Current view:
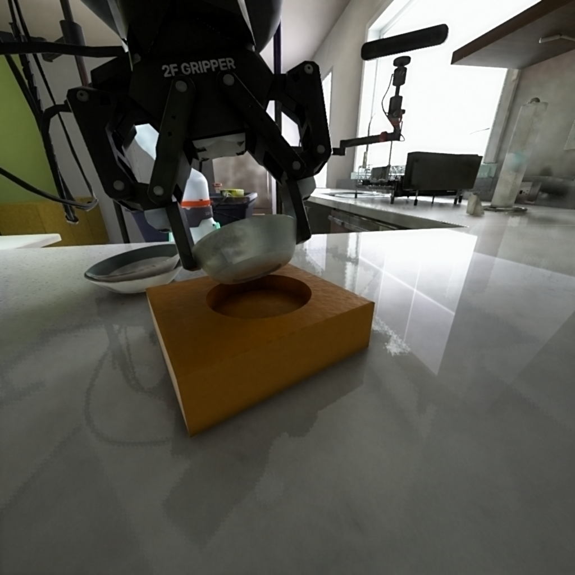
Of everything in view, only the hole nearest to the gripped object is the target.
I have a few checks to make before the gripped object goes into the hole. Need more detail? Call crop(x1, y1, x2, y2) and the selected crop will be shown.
crop(130, 190, 350, 410)
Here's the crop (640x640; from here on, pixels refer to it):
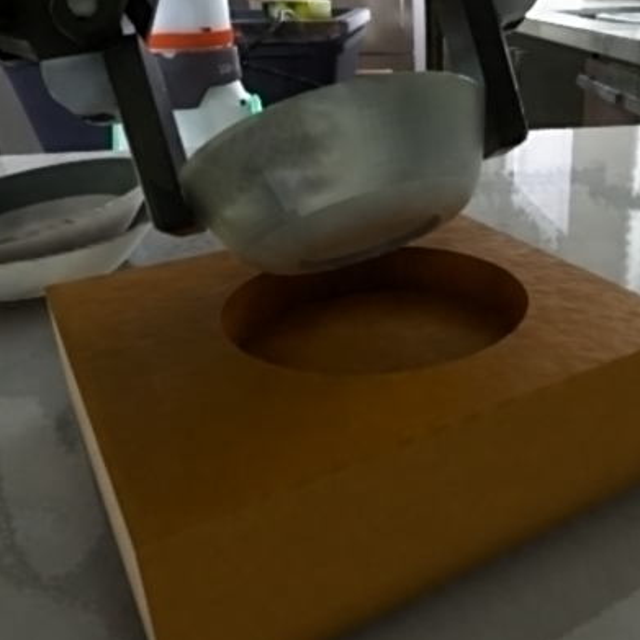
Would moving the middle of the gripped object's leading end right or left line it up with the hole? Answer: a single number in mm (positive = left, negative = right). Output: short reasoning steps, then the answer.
Bottom at (370, 243), hole at (377, 298)
Gap along the axis ≈ 13.3 mm
Pushed straight in, it lands at (373, 299)
Its miss has a component of 4.0 px left
Scale that way ≈ 4.48 px/mm
Offset = 4.0 / 4.48 = 0.9 mm
So: -0.9
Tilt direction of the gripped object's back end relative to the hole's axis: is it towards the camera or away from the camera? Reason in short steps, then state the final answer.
If it were straight, the gripped object would be seen about 70° from end-on
It's seen about 101° from end-on
Its back end leans 101 - 70 = 31° away from the camera, so its bottom points towards the camera
So: away
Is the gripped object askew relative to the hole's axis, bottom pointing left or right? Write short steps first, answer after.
Bottom at (370, 243)
20 mm back along its center line: (340, 159)
If it were straight, that would be at (365, 152)
The difference has a component of 25.9 px left
At about 4.74 px/mm, that's 25.9 / 4.74 = 5.5 mm
Its back end leans asin(5.5 / 20) = 16° that way, so its bottom points right
So: right
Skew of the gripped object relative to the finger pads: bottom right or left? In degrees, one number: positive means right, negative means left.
4
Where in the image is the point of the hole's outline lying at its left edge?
(221, 307)
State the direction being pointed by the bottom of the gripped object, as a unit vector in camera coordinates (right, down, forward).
[0.34, 0.93, -0.10]
